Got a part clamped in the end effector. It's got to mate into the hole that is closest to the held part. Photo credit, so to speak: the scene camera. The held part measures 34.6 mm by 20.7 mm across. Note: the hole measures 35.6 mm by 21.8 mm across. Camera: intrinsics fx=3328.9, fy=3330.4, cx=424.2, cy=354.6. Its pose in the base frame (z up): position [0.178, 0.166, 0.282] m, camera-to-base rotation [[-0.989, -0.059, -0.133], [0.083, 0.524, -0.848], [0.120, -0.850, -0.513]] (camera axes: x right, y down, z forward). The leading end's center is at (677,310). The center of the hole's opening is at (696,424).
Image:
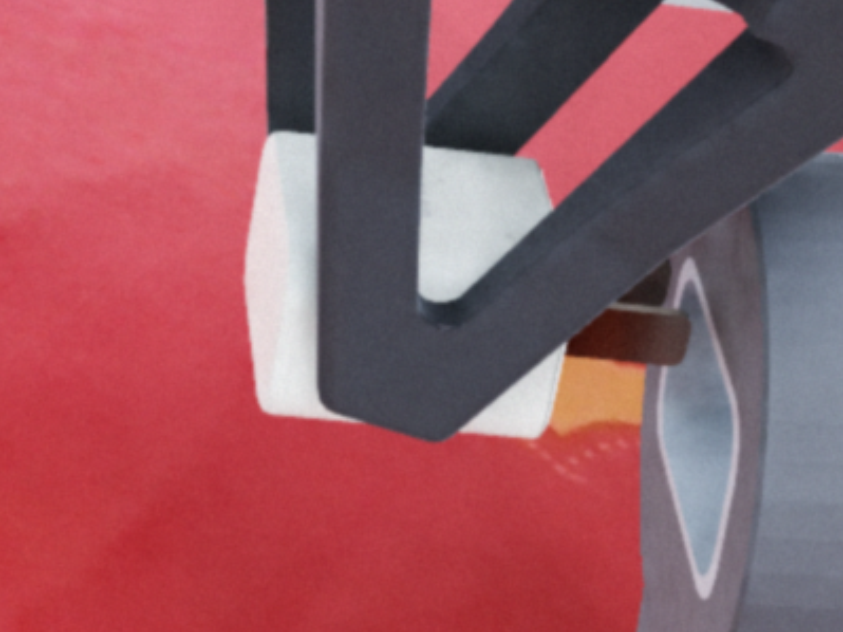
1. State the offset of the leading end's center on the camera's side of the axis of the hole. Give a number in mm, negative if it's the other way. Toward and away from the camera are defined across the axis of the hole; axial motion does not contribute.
1.7
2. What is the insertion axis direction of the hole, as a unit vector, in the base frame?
[-1.00, 0.00, 0.00]
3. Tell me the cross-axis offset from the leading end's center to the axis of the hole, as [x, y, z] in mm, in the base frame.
[0.0, 5.0, -11.6]
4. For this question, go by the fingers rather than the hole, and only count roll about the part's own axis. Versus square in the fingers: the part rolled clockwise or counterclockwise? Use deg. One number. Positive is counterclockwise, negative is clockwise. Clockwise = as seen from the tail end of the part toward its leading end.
-1.5
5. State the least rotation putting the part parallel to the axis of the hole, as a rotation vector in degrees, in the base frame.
[0, 3, -1]
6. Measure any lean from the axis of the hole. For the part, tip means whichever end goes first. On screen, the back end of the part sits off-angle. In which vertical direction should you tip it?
Down
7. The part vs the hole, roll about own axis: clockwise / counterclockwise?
Counterclockwise
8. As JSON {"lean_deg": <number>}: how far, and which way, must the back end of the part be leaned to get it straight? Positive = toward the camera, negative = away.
{"lean_deg": -2.3}
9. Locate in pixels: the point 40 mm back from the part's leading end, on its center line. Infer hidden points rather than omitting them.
(319,274)
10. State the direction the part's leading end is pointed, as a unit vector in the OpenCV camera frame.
[0.98, 0.10, 0.17]
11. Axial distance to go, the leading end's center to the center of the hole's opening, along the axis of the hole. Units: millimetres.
3.3 mm
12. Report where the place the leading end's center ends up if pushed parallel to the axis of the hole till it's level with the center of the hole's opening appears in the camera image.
(706,312)
